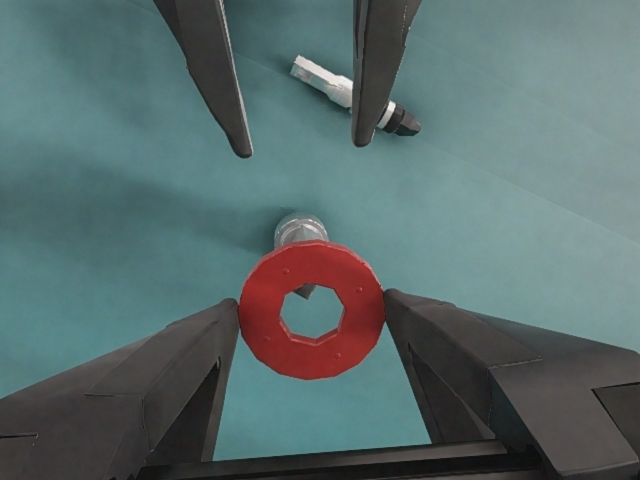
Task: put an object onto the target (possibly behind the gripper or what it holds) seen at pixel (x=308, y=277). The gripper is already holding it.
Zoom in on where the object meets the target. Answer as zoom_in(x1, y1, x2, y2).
zoom_in(170, 220, 380, 430)
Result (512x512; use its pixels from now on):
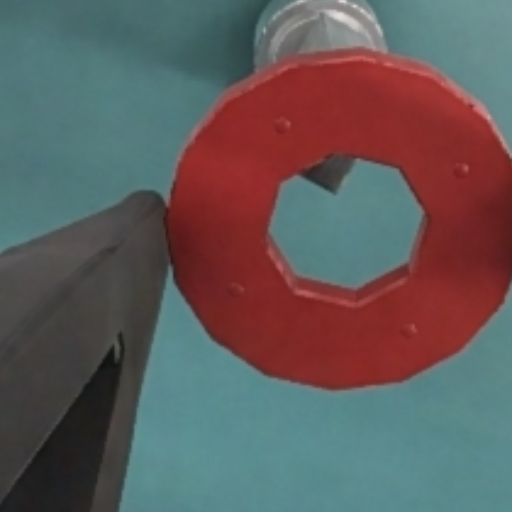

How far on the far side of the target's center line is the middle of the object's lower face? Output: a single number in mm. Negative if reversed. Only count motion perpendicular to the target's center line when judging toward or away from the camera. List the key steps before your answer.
Leading end at x=345, y=215, target at x=336, y=139
Gap along the axis ≈ 12.3 mm
Pushed straight on, it lands at x=339, y=181
Its miss has a component of 41.9 px away from the camera
Scale that way ≈ 7.18 px/mm
Offset = 41.9 / 7.18 = 5.8 mm
So: 5.8

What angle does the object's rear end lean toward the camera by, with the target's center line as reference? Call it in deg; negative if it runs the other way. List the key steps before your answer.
If it were straight, the object would be seen about 22° from end-on
It's seen about 23° from end-on
Its rear end leans 23 - 22 = 1° away from the camera, so its leading end points toward the camera
So: -1

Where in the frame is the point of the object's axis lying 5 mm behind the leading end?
x=346, y=231

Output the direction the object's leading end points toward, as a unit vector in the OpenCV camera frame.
[-0.05, -0.28, 0.96]

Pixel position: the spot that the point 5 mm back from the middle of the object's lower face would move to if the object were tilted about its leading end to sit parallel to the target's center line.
x=348, y=230
